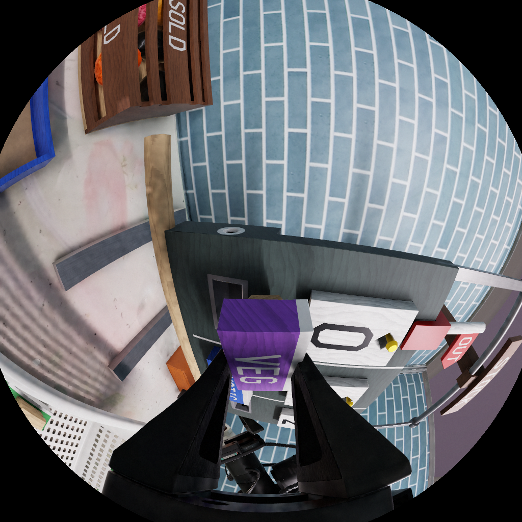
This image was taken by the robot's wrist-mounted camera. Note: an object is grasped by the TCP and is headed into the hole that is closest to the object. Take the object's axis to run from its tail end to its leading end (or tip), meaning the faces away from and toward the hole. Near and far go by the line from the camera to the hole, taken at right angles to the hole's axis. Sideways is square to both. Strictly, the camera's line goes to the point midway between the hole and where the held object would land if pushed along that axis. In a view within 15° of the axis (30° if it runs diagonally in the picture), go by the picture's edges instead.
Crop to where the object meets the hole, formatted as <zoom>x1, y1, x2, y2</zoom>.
<zoom>160, 230, 390, 460</zoom>
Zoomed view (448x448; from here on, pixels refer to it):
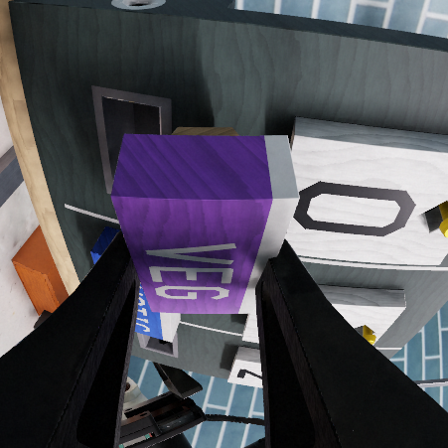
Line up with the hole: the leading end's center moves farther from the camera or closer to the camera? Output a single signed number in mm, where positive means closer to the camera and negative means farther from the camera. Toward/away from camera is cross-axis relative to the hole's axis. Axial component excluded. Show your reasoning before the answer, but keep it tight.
Leading end at [204, 168], hole at [134, 153]
Gap along the axis ≈ 7.7 mm
Pushed straight in, it lands at [210, 153]
Its miss has a component of 34.6 px closer to the camera
Scale that way ≈ 2.14 px/mm
Offset = 34.6 / 2.14 = 16.2 mm
So: -16.2
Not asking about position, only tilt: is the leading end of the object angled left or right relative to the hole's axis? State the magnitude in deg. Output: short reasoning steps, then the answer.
Leading end at [204, 168]
30 mm back along its center line: [203, 255]
If it were straight, that would be at [175, 241]
The difference has a component of 33.3 px right
At about 3.84 px/mm, that's 33.3 / 3.84 = 8.7 mm
Its tail end leans asin(8.7 / 30) = 17° that way, so its leading end points left
So: 17° left
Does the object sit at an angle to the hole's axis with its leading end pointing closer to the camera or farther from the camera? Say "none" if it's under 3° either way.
Closer
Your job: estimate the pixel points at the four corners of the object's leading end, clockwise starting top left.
[175, 125], [234, 125], [227, 201], [180, 200]
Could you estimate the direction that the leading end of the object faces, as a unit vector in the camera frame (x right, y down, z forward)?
[0.02, -0.59, 0.81]
